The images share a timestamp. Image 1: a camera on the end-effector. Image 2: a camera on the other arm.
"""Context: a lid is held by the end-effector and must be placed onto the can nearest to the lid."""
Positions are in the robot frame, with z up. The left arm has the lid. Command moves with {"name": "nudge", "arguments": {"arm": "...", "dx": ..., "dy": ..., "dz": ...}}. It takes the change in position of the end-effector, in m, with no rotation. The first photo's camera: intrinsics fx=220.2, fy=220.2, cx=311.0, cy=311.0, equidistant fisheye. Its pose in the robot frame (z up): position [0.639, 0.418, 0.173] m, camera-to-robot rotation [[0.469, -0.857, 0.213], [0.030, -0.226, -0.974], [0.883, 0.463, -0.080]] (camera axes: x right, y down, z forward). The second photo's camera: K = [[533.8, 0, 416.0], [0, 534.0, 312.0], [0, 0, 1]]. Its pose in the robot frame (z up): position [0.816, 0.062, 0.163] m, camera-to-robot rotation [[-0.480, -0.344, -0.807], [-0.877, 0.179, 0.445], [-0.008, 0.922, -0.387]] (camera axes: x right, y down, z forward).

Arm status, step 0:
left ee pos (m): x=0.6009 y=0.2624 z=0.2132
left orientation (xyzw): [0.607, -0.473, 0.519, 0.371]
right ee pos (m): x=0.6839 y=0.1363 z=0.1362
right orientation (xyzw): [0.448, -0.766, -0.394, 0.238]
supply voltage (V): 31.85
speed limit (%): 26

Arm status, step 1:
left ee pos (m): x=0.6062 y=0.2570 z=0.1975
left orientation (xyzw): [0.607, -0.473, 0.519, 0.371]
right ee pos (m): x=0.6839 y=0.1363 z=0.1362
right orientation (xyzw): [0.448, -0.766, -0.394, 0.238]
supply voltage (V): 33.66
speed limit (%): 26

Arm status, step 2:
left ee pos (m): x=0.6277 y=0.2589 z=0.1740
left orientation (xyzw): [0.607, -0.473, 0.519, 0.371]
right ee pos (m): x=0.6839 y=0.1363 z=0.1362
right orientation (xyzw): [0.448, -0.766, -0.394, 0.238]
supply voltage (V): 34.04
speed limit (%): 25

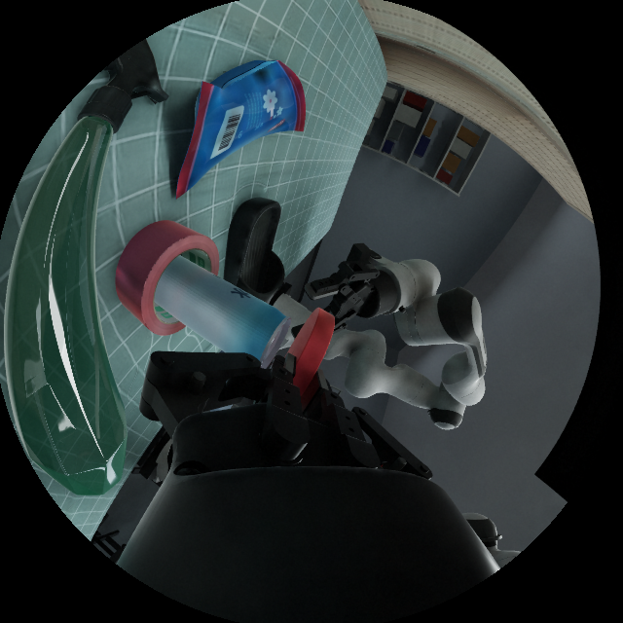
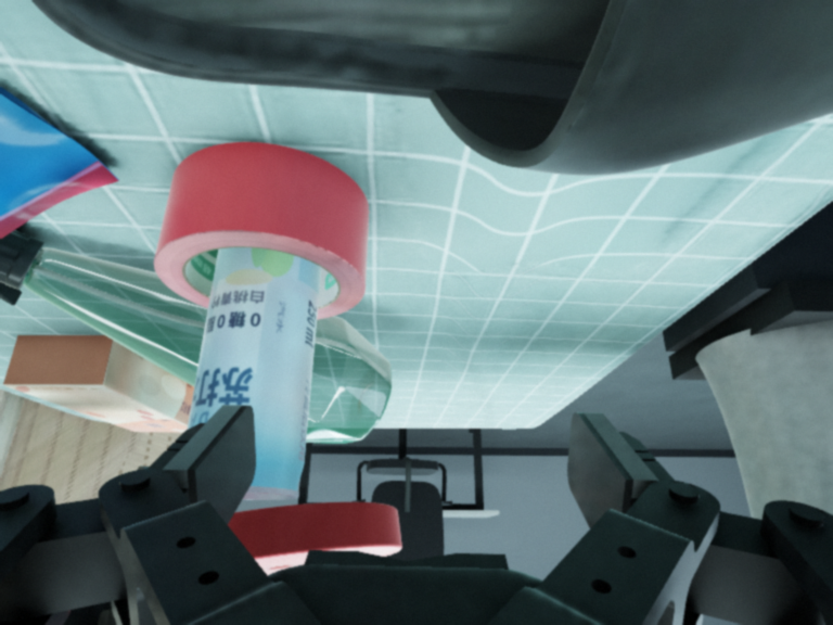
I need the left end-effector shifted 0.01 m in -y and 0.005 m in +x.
{"name": "nudge", "arguments": {"arm": "left", "dx": 0.0050, "dy": -0.0100, "dz": 0.0000}}
